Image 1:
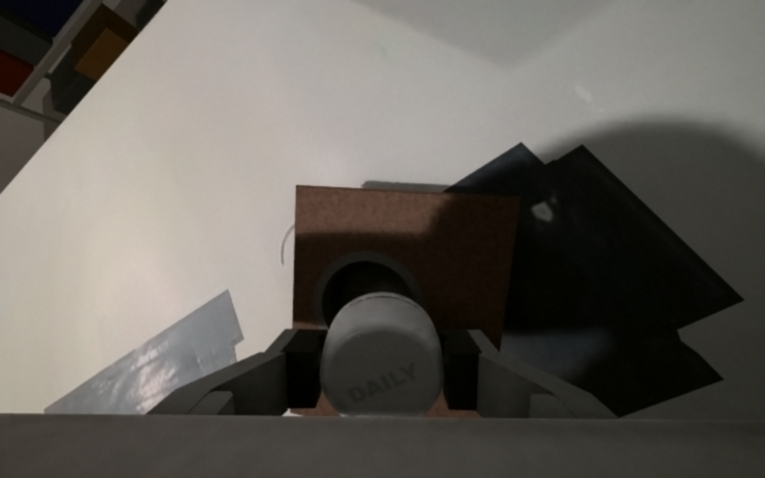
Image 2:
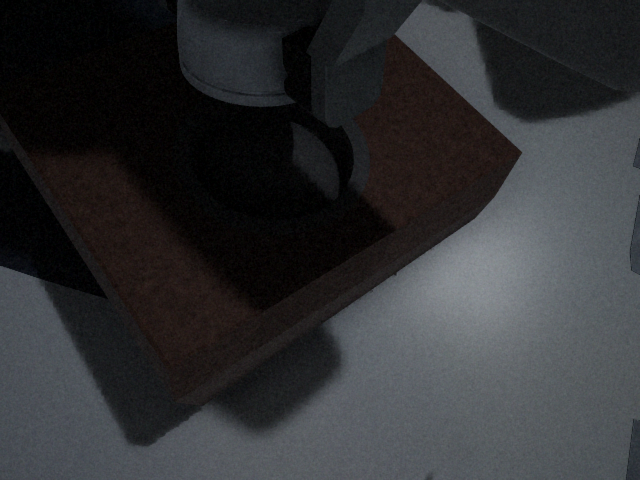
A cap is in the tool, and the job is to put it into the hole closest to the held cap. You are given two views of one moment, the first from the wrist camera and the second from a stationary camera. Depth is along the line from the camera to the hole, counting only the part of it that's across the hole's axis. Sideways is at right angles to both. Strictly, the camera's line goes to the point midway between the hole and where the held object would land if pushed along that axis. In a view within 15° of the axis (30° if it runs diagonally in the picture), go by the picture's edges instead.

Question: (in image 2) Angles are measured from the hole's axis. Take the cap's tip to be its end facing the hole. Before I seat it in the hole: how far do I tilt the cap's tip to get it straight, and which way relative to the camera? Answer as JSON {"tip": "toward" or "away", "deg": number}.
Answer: {"tip": "away", "deg": 11.3}
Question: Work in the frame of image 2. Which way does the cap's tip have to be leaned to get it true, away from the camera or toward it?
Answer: Away
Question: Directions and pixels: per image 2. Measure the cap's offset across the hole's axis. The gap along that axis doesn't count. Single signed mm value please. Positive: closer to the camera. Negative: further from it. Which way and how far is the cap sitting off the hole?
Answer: -10.7
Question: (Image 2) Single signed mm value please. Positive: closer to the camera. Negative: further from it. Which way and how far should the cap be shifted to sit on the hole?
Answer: 10.7
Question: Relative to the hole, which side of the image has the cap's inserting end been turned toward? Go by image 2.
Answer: Right
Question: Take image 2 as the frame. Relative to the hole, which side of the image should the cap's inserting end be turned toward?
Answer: Left
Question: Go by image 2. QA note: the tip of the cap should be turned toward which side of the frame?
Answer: Left
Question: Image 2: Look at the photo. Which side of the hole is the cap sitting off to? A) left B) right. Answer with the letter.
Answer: A
